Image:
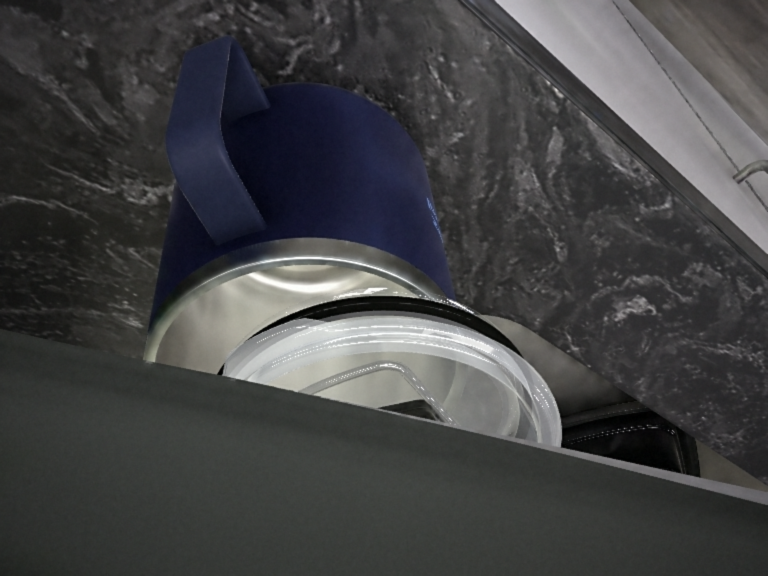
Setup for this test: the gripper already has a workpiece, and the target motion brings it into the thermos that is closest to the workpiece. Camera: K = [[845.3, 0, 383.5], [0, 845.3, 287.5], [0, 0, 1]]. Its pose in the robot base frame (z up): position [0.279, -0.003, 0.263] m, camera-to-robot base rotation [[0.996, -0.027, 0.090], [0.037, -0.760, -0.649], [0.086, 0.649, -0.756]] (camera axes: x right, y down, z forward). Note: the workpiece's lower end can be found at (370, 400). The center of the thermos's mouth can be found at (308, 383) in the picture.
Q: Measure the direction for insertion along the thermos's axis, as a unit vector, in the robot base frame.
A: [0.00, 0.00, -1.00]
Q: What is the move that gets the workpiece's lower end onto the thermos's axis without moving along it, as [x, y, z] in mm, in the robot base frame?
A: [-15.9, -8.8, 0.0]
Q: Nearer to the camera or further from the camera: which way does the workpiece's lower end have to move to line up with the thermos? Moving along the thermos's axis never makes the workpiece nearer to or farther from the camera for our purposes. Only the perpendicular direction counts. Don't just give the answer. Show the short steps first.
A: Leading end at (370, 400), thermos at (308, 383)
Gap along the axis ≈ 15.0 mm
Pushed straight in, it lands at (366, 358)
Its miss has a component of 20.6 px nearer to the camera
Scale that way ≈ 2.53 px/mm
Offset = 20.6 / 2.53 = 8.1 mm
Answer: further
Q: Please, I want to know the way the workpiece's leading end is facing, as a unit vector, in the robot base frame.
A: [0.01, 0.00, -1.00]
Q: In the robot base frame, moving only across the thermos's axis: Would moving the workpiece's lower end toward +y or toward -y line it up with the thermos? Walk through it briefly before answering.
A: Move to the right ≈ -16.3 mm, along [1.00, 0.04, 0.00]
Move further from the camera ≈ 8.1 mm, along [0.04, -1.00, 0.00]
y: -16.3 × 0.04 + 8.1 × -1.0 = -8.8 mm
Answer: -y
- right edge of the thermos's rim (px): (459, 373)
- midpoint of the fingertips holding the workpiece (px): (212, 415)
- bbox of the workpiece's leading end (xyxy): [216, 283, 521, 492]
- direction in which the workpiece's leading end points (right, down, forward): [-0.08, -0.65, 0.76]
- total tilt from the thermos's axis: 0°
